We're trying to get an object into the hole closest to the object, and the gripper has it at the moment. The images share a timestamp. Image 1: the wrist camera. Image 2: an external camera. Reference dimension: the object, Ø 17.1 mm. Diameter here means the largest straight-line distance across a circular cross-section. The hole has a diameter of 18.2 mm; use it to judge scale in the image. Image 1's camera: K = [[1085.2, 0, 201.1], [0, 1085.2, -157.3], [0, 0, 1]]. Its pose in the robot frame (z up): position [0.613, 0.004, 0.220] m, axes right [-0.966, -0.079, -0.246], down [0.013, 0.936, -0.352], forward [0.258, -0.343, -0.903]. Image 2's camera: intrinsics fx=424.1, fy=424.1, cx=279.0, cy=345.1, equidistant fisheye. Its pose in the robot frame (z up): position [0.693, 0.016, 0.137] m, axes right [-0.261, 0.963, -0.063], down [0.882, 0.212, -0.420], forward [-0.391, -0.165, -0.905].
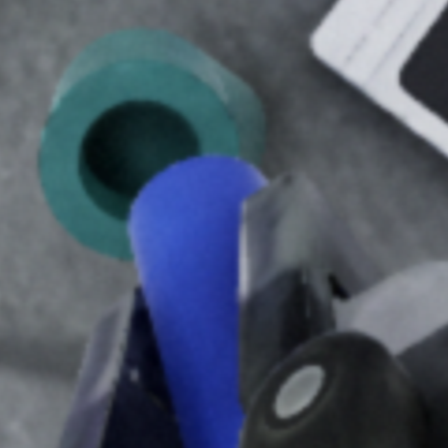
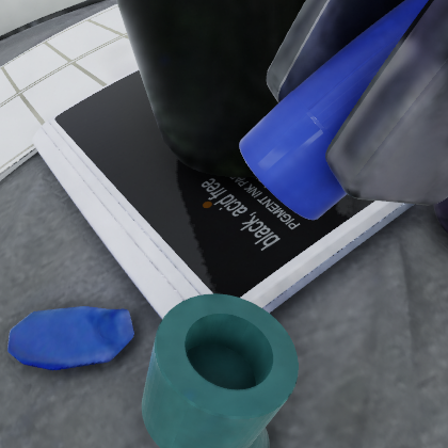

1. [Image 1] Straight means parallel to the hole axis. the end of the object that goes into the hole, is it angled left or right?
left
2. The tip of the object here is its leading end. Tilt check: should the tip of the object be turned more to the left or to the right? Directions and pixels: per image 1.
right
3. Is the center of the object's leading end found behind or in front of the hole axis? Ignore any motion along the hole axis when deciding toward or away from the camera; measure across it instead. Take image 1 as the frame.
in front
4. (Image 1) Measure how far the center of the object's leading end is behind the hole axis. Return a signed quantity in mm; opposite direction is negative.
-3.7
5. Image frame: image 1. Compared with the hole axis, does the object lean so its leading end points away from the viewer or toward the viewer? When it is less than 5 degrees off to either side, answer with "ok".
toward
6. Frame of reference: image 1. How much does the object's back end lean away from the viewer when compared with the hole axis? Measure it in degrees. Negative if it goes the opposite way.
+23
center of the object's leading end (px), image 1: (201, 214)
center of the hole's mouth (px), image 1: (140, 161)
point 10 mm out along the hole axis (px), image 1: (140, 183)
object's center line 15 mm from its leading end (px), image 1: (233, 314)
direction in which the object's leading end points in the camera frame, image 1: [-0.22, -0.38, 0.90]
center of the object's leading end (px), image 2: (279, 179)
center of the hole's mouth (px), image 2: (230, 349)
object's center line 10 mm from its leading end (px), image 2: (327, 136)
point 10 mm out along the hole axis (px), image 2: (245, 318)
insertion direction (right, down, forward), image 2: [-0.36, 0.57, 0.74]
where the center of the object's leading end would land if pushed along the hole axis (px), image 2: (219, 316)
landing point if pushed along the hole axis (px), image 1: (188, 132)
